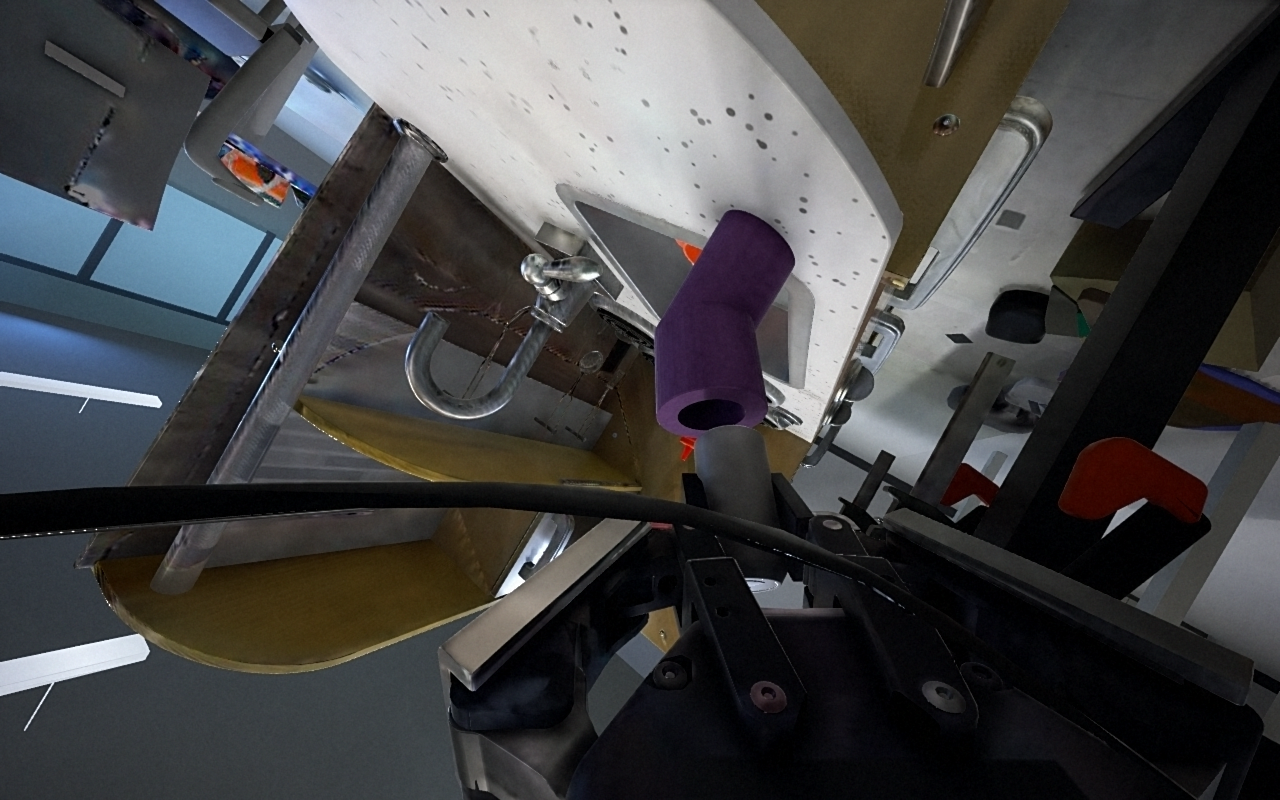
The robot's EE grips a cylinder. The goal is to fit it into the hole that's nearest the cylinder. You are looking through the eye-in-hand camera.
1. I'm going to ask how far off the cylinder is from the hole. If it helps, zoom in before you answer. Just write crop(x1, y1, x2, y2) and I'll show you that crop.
crop(600, 300, 940, 640)
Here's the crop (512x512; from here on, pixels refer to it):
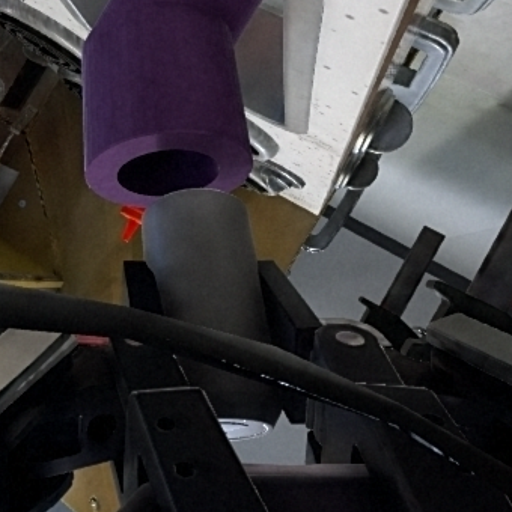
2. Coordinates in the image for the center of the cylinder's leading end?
(193, 211)
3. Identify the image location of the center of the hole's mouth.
(167, 174)
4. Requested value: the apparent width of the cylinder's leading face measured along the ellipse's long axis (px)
104
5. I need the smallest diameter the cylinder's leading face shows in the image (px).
51
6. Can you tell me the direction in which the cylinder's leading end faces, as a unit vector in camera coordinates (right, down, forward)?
[0.01, -0.81, 0.58]
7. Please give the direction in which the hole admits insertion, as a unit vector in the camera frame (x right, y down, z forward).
[0.00, -0.87, 0.49]
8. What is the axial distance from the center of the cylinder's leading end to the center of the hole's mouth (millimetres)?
13.4
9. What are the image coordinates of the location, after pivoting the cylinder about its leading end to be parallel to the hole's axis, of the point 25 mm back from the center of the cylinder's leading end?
(204, 305)
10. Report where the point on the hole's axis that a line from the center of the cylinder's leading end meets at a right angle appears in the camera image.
(172, 218)
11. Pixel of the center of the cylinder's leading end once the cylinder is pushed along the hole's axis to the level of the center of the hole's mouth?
(188, 167)
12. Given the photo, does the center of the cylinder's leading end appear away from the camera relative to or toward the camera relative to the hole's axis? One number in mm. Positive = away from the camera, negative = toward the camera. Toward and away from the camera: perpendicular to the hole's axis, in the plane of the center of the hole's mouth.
-3.4
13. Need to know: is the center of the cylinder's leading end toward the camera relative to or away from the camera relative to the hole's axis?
Toward
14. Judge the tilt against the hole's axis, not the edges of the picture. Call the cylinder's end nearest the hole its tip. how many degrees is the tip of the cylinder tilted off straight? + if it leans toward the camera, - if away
-6.2°
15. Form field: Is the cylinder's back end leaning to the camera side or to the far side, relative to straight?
The back end leans 6.2° to the camera side.
